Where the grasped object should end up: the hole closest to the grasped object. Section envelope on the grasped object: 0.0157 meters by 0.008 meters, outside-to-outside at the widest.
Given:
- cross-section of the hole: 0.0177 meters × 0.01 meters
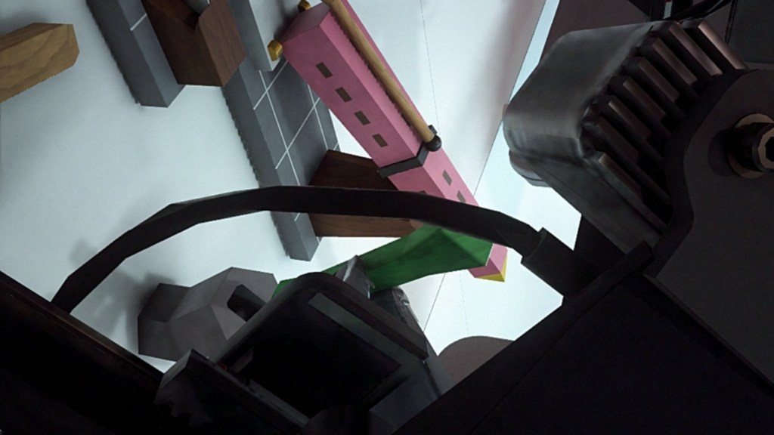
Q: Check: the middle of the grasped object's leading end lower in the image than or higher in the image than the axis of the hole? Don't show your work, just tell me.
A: lower

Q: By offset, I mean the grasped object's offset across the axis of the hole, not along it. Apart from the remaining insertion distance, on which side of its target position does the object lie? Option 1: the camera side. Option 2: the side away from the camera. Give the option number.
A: 2

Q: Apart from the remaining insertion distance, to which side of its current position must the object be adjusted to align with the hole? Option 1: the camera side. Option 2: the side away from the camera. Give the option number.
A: 1

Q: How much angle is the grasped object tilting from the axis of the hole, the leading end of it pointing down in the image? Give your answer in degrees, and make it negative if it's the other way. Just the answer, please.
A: -0.1

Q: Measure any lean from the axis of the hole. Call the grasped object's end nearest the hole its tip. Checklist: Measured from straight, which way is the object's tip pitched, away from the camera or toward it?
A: The tip is pitched 5.1° away from the camera.

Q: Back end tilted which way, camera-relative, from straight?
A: Toward the camera.

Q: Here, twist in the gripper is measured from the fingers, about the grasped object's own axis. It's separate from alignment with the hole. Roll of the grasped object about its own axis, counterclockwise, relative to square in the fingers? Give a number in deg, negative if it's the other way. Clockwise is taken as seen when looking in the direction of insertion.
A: +1.0
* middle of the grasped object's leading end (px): (293, 302)
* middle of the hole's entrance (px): (252, 309)
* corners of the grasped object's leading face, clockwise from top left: (279, 278), (317, 305), (307, 325), (269, 299)
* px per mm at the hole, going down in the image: 3.0
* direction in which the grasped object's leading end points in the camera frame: [-0.58, 0.27, 0.77]
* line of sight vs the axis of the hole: 32.7 degrees

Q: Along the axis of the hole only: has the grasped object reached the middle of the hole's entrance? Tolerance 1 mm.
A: no
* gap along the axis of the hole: 15.9 mm
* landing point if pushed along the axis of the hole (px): (267, 312)
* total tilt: 5.1 degrees
